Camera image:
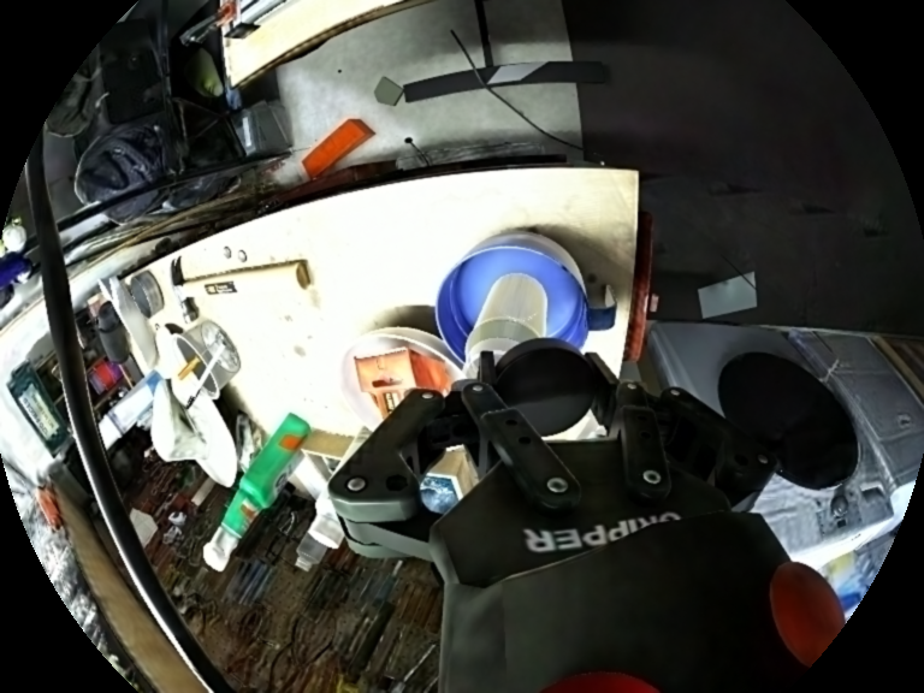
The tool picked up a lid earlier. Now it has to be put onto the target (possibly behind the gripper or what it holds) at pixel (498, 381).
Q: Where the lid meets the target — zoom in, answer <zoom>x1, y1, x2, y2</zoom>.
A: <zoom>390, 220, 660, 490</zoom>
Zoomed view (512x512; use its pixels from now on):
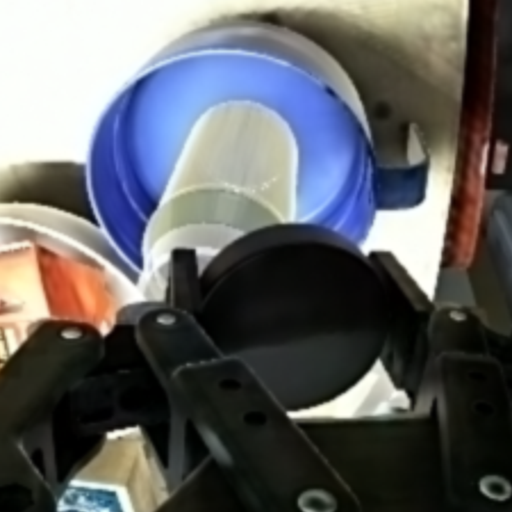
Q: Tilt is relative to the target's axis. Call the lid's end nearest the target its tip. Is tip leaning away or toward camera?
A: away
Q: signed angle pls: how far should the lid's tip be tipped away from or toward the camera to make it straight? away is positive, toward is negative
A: -10°
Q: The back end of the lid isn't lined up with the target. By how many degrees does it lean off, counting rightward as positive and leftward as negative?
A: +11°
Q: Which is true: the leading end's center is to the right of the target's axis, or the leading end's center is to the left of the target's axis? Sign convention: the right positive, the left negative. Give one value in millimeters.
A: 22
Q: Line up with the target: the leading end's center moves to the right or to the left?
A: left
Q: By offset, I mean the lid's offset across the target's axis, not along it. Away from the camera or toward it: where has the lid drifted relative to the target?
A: Toward it
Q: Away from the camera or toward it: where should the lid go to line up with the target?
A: Away from it
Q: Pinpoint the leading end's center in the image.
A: (286, 311)
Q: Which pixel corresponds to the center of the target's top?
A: (204, 306)
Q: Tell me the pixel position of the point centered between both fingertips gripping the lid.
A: (277, 277)
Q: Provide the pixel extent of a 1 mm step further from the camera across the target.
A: 2.7
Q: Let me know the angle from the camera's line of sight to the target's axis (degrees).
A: 41°
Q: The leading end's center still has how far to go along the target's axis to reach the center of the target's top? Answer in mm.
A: 10 mm
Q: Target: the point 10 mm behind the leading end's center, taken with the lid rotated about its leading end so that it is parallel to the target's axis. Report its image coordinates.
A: (283, 337)
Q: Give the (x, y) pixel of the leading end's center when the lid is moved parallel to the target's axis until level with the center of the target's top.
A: (288, 288)
